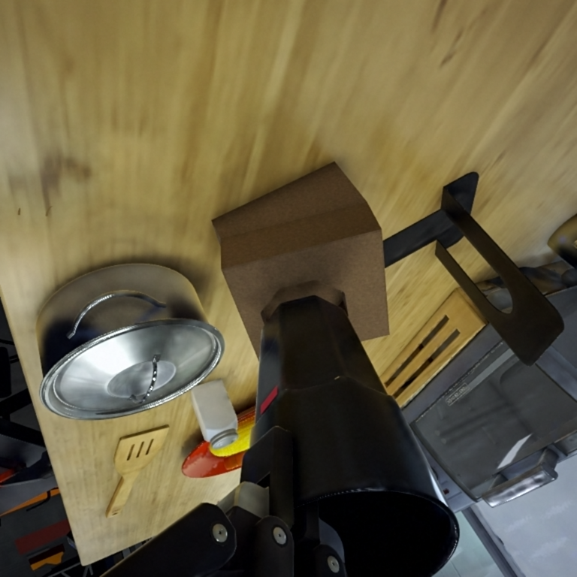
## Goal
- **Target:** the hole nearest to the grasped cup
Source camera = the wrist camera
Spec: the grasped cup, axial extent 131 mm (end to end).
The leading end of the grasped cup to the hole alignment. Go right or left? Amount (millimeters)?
2.0 mm right

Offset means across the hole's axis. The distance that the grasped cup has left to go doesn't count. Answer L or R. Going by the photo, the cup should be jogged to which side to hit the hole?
R

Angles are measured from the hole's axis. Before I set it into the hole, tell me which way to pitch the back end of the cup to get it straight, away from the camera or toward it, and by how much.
Away from the camera by 10°

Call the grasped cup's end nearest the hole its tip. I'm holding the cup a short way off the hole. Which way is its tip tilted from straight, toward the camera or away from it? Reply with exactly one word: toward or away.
away

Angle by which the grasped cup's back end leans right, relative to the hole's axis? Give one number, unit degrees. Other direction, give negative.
0

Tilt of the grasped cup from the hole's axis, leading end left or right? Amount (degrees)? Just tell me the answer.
0°

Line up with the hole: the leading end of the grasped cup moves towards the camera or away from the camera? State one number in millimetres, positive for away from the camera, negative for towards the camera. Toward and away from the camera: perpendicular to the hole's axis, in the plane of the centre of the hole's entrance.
14.2

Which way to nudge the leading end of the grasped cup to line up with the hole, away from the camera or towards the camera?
Away

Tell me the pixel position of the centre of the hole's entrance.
x=305, y=314

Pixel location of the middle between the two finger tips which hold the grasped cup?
x=276, y=451

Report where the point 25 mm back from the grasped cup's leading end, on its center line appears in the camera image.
x=311, y=358

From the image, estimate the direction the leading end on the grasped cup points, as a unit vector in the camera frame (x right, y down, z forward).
[-0.09, -0.51, 0.85]

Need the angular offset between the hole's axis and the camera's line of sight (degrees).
45

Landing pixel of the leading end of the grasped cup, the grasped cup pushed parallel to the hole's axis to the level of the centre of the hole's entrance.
x=299, y=300

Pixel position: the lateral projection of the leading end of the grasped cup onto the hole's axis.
x=312, y=346
